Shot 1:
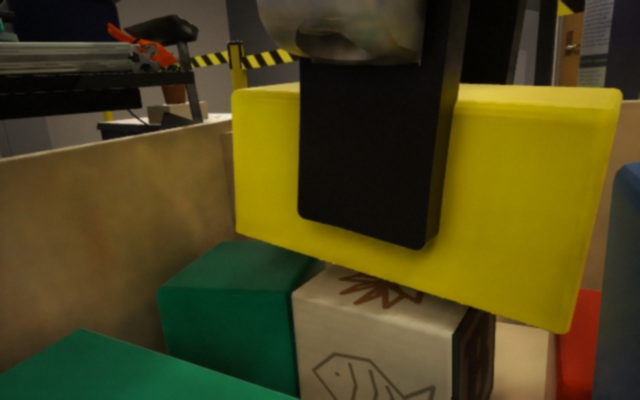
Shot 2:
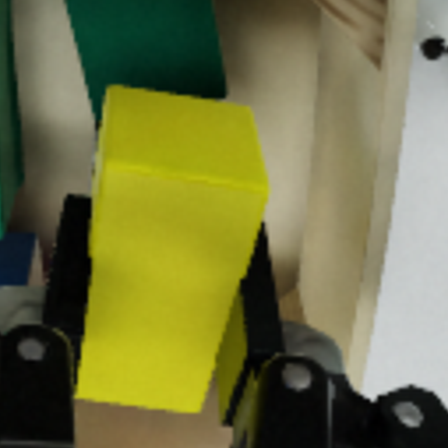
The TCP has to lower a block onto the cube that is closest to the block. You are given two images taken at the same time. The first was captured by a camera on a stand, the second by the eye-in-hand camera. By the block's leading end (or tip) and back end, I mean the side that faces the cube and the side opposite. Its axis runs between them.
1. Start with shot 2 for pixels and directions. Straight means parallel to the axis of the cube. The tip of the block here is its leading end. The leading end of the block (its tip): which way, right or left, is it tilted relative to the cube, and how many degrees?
Right, 2°
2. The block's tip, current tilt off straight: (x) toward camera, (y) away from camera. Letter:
x
